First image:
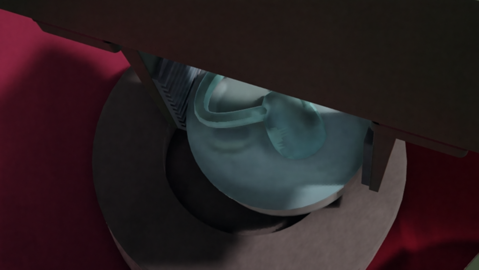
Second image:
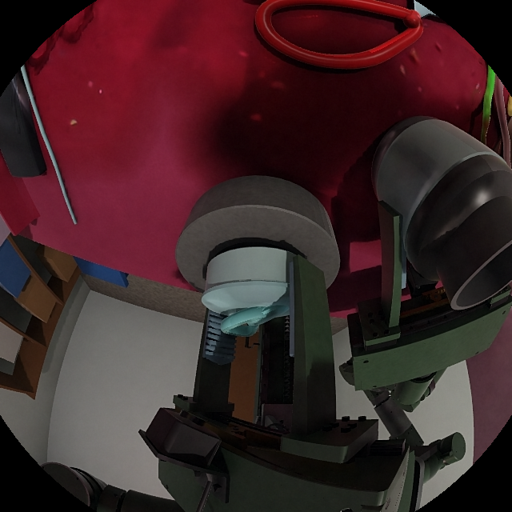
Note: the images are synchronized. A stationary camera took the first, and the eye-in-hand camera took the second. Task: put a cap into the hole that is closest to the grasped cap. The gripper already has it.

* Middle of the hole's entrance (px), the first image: [249, 151]
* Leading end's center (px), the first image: [285, 132]
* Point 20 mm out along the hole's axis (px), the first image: [250, 130]
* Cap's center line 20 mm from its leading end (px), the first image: [280, 117]
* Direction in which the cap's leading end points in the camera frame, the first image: [0.15, 0.26, 0.95]
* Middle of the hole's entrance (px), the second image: [256, 274]
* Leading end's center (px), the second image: [257, 271]
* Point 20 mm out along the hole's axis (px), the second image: [254, 298]
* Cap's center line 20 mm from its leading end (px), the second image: [257, 301]
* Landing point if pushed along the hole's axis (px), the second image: [257, 262]
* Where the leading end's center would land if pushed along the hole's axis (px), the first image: [284, 140]

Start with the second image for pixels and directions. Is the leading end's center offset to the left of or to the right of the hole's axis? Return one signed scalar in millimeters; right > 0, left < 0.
+0.5

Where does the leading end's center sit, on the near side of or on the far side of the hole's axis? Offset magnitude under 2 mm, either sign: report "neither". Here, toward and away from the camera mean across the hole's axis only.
Near side

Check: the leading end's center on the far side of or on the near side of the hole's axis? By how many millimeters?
Near side, 14.1 mm

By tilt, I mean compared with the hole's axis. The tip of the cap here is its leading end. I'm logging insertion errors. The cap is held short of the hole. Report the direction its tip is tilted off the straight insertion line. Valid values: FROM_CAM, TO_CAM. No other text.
TO_CAM
